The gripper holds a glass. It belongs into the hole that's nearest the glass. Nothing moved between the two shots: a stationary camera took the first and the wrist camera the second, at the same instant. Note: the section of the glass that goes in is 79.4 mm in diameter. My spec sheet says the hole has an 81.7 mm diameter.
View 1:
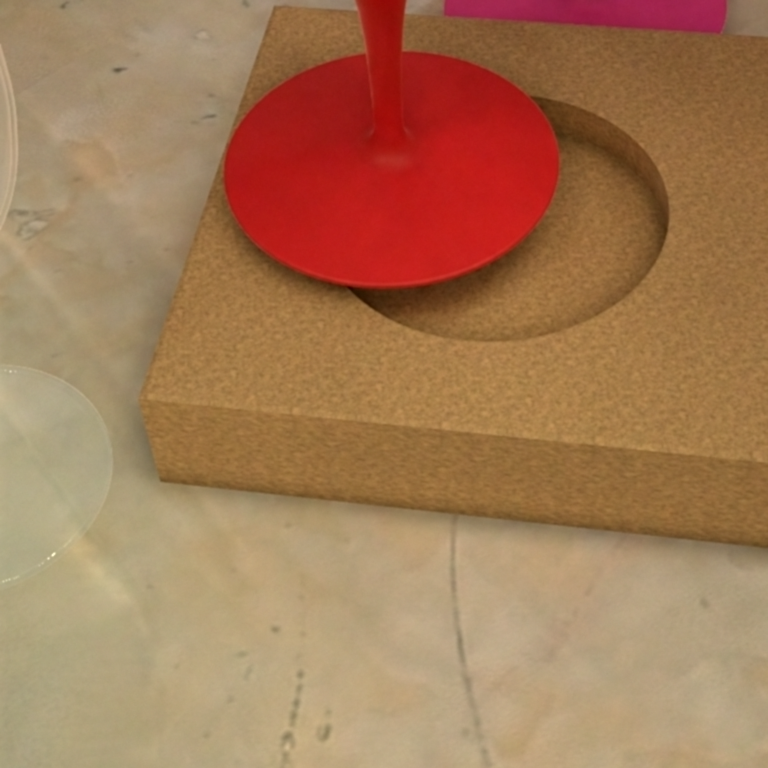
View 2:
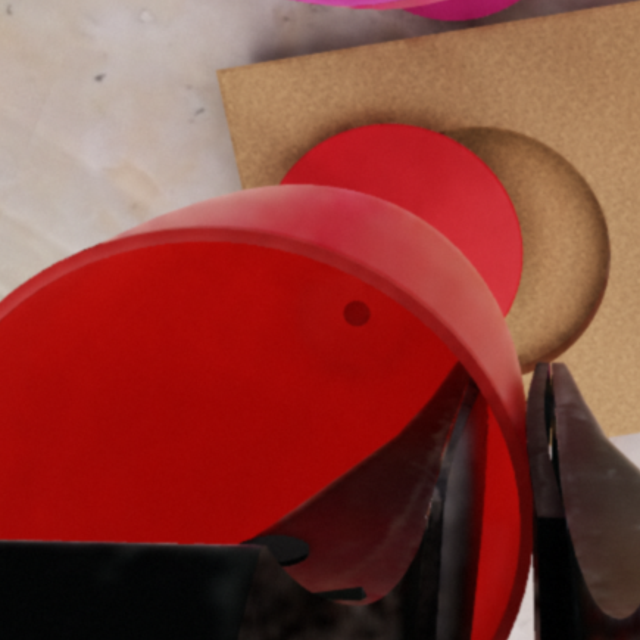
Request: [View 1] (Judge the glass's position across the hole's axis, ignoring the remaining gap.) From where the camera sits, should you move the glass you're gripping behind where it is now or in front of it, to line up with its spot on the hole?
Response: In front
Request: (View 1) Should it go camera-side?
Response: Yes.
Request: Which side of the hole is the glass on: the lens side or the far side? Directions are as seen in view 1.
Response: the far side
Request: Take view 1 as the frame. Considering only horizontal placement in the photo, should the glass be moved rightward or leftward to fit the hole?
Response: It should be moved rightward.
